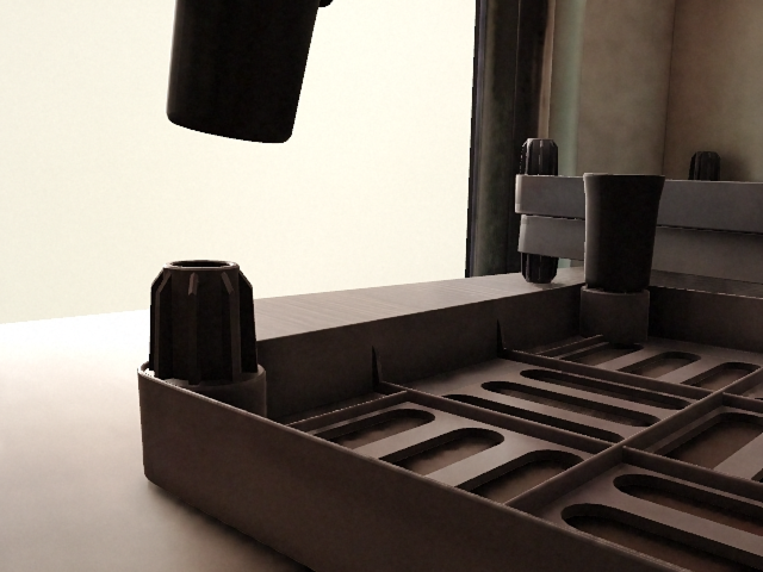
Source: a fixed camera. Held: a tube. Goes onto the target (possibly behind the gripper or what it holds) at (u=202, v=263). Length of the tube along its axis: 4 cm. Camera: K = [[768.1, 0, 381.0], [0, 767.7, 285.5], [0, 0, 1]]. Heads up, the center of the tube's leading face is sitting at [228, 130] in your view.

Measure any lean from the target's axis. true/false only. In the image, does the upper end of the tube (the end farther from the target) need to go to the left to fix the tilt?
true

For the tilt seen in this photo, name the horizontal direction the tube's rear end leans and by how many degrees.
Right, 8.4°

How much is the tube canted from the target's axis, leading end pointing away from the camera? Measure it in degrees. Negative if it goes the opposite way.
9.5

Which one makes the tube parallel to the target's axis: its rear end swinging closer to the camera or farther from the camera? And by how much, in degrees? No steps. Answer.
9.5° farther

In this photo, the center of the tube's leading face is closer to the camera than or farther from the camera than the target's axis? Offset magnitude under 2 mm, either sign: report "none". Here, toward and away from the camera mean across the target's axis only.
closer

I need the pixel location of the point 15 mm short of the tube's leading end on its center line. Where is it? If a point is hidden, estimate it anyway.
[240, 45]

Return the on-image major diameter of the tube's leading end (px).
128

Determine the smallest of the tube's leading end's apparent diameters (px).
15

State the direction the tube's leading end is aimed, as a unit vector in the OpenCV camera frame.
[-0.20, 0.94, 0.27]

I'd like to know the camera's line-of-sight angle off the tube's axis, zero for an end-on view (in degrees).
83.4

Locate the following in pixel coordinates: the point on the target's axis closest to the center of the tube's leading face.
[200, 131]
